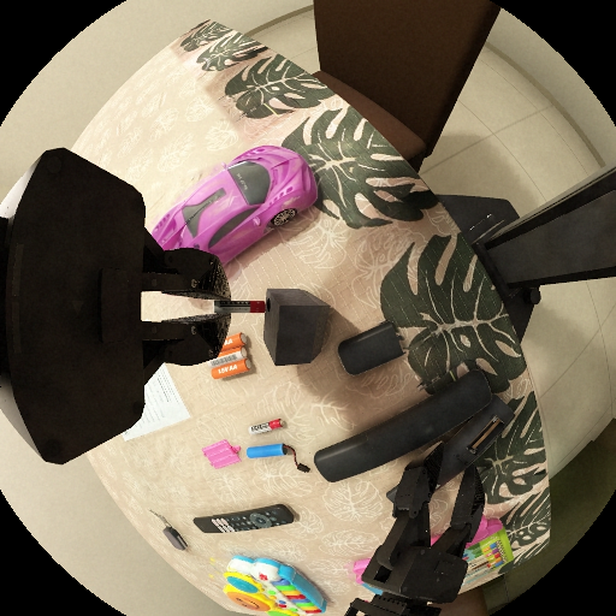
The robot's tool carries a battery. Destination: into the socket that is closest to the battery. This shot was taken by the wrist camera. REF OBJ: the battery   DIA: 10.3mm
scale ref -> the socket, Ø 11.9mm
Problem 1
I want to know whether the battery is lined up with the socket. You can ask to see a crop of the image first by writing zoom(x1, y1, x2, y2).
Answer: zoom(200, 240, 330, 370)
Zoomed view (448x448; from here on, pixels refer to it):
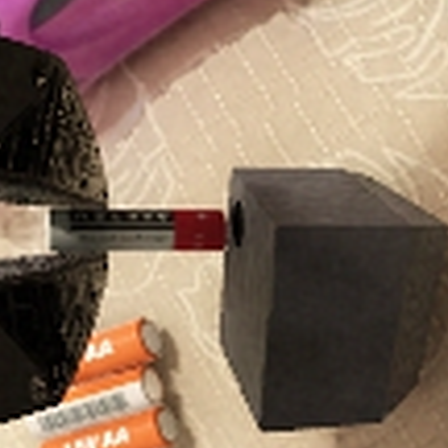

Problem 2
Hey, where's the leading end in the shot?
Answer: (227, 230)

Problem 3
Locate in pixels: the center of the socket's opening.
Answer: (237, 223)

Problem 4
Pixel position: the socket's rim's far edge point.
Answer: (232, 224)

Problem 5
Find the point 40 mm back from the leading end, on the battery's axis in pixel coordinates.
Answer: (65, 231)

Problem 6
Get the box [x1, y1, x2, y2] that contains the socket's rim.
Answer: [232, 199, 243, 248]

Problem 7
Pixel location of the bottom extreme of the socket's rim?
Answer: (237, 248)

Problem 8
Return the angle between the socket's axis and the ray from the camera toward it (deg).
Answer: 77°

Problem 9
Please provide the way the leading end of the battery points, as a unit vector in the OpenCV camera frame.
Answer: [0.92, 0.00, 0.40]

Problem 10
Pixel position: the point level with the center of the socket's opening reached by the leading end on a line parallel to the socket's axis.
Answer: (233, 230)

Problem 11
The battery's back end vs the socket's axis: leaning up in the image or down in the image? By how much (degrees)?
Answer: 0°

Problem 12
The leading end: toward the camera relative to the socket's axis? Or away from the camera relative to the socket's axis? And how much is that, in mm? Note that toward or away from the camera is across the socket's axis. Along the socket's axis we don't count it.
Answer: Unclear from this view: probably between 4.0 mm toward and 15.0 mm away. I'd look again from closer, or from another side.

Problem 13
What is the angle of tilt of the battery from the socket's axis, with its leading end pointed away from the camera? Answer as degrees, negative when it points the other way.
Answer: +1

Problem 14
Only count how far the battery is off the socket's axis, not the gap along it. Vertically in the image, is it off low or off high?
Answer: Low

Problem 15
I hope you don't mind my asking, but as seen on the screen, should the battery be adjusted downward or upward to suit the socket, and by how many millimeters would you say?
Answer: Upward, 1.6 mm
